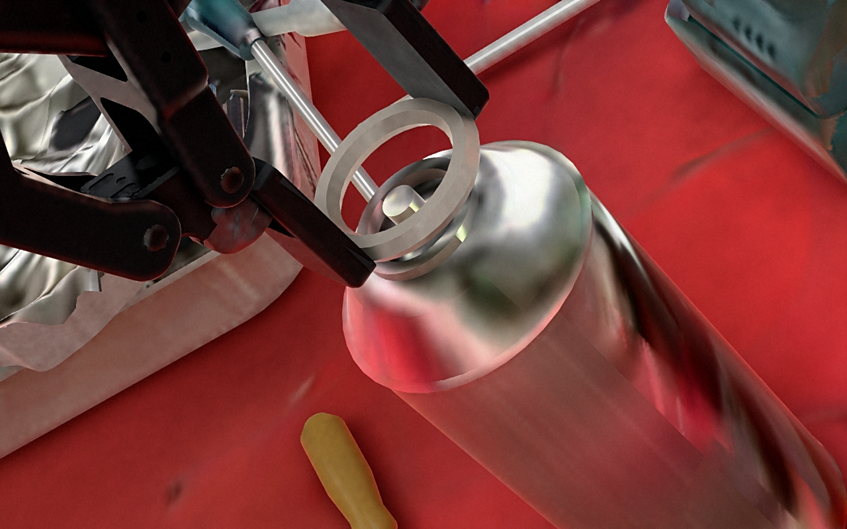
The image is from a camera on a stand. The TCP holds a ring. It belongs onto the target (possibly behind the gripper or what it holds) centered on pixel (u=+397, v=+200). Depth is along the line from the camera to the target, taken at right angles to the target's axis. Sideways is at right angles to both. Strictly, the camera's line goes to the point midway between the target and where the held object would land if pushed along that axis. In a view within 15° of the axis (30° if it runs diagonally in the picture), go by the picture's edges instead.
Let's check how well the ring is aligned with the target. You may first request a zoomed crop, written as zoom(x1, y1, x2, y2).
zoom(290, 60, 520, 290)
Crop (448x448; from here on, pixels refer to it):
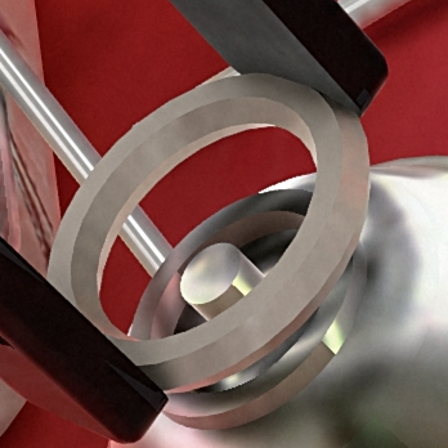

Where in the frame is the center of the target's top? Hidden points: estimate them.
[210, 273]

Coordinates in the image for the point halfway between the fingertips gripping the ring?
[216, 244]

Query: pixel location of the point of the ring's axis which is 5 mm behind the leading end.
[194, 219]

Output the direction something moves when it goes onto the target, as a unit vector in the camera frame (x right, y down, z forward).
[0.55, 0.52, 0.65]

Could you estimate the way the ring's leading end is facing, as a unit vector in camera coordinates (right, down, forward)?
[0.54, 0.53, 0.66]

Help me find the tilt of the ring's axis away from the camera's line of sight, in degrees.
51 deg

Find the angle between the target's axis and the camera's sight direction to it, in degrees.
51 deg

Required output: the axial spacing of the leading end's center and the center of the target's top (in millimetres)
3.8 mm

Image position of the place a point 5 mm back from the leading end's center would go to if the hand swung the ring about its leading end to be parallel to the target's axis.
[193, 220]

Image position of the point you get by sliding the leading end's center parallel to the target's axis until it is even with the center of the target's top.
[239, 264]

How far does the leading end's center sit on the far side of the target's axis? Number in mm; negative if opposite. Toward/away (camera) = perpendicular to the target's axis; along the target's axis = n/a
-2.6

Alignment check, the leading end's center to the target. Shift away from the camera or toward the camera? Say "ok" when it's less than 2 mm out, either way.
Away

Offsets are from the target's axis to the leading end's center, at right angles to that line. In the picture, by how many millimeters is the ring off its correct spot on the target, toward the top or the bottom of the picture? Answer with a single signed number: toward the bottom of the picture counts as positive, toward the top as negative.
-2.9 mm

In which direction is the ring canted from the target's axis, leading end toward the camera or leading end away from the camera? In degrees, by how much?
0 deg

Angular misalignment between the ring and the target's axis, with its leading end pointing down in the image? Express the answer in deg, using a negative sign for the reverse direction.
1

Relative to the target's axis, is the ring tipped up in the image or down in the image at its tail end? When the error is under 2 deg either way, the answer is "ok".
ok

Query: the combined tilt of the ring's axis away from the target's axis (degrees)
1 deg
